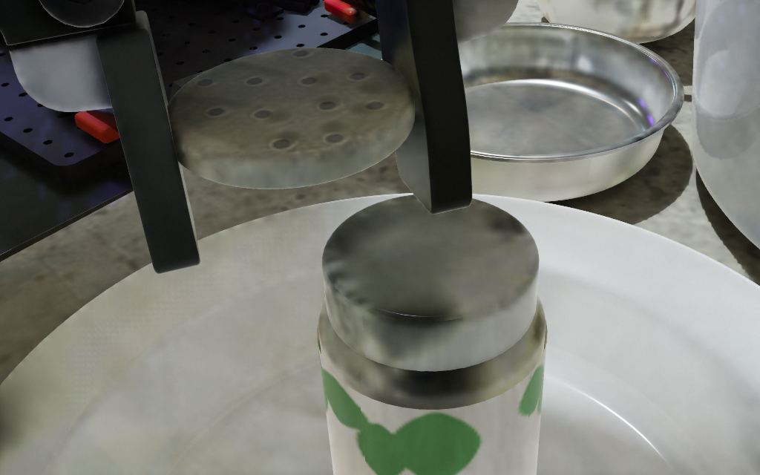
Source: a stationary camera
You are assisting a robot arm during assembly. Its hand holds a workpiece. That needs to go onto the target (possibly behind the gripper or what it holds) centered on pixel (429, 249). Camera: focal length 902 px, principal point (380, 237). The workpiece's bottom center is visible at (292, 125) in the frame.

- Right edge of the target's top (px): (537, 241)
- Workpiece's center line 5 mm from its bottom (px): (288, 97)
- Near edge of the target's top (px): (441, 320)
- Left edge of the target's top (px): (320, 257)
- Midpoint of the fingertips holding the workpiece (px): (308, 222)
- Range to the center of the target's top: 17.1 cm
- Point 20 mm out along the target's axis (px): (427, 158)
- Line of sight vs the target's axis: 53 deg

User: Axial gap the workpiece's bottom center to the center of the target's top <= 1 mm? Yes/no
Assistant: No
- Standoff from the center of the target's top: 33 mm
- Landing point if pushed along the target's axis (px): (312, 288)
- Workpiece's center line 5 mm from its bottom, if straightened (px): (289, 97)
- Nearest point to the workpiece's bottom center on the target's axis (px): (425, 90)

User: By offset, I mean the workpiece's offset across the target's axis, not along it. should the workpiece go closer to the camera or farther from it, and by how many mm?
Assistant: farther from the camera, 9 mm

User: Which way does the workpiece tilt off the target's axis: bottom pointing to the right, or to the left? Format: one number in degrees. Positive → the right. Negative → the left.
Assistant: 1

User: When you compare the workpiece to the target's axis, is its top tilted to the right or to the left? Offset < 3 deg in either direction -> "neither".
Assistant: neither
